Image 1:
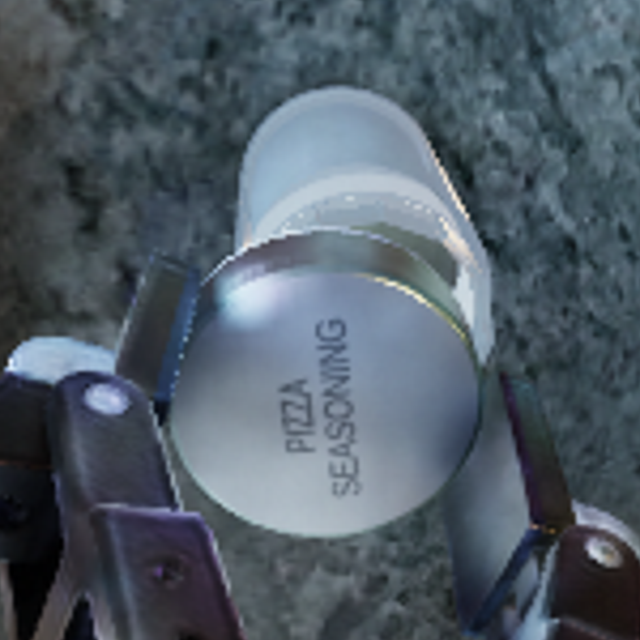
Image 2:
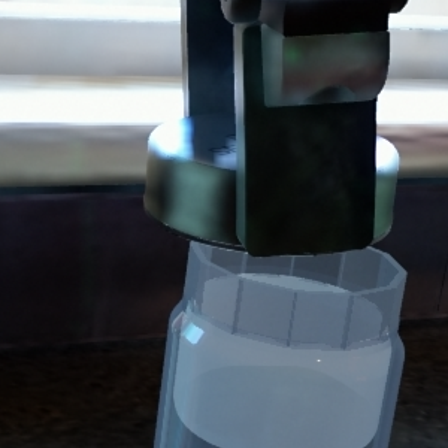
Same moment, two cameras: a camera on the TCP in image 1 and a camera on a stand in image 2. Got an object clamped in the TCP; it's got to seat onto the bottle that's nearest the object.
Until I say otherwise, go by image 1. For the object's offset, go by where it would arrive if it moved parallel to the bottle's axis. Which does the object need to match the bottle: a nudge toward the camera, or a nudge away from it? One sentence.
It needs a nudge toward the camera.
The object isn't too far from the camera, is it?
Yes, it is.
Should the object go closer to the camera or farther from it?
Closer
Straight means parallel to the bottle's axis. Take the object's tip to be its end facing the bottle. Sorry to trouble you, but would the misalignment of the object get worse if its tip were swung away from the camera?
No
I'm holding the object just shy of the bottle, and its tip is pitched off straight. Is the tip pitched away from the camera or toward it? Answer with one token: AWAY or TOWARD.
TOWARD
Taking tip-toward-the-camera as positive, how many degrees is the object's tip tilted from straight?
4 degrees
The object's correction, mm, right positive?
7.9 mm
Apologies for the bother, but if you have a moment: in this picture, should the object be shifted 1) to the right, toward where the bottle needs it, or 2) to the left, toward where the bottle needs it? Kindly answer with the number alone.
1
